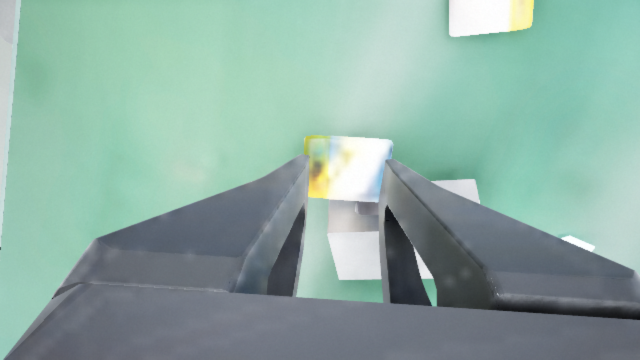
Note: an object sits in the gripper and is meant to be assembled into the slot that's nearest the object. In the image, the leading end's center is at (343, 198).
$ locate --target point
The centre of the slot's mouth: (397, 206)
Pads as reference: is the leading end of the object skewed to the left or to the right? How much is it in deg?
0.0°
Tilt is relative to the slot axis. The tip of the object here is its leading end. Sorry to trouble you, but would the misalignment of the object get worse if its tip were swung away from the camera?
No
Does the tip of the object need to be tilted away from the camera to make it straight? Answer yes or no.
yes
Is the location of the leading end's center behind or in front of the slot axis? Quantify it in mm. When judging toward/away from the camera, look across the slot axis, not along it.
Behind, 1.8 mm
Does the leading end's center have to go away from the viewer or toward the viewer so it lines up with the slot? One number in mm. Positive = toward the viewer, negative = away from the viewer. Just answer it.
1.8
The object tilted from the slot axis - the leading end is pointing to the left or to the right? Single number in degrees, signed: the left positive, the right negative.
10.3
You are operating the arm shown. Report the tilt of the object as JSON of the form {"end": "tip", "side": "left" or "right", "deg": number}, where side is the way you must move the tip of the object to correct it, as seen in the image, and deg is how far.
{"end": "tip", "side": "right", "deg": 10.3}
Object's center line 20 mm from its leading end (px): (348, 144)
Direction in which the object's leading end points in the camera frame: [-0.03, 0.75, 0.66]
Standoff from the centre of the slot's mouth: 4.2 mm
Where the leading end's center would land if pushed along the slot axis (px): (344, 206)
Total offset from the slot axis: 16.0 mm
